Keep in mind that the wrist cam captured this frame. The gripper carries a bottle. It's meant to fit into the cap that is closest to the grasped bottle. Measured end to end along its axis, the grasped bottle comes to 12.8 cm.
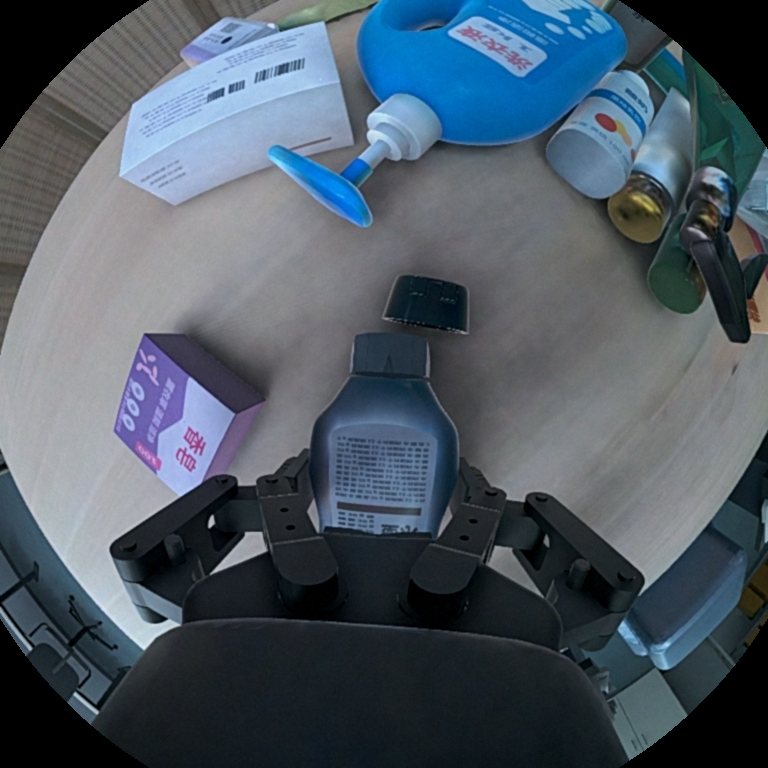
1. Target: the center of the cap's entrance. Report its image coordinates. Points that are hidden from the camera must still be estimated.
(424, 325)
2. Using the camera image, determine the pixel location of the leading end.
(391, 340)
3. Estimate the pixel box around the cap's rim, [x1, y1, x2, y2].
[387, 318, 461, 332]
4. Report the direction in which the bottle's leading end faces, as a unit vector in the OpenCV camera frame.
[0.06, -1.00, 0.05]
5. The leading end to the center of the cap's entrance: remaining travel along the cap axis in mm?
9 mm
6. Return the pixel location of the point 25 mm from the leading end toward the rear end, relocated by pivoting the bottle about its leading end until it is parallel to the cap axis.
(382, 394)
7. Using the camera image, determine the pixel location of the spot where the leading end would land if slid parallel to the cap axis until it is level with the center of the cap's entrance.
(394, 320)
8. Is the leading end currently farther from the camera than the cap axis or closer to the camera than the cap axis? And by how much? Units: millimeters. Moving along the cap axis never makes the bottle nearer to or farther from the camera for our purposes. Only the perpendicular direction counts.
Hard to tell from this view: somewhere between 20 mm closer and 9 mm farther. I'd look again from closer, or from another side.
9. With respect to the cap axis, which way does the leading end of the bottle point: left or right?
Left
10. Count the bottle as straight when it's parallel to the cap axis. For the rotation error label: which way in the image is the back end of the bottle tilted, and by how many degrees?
Right, 7°
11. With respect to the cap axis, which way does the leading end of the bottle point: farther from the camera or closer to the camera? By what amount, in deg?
12° farther
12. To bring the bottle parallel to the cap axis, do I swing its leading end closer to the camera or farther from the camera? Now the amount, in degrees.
12° closer
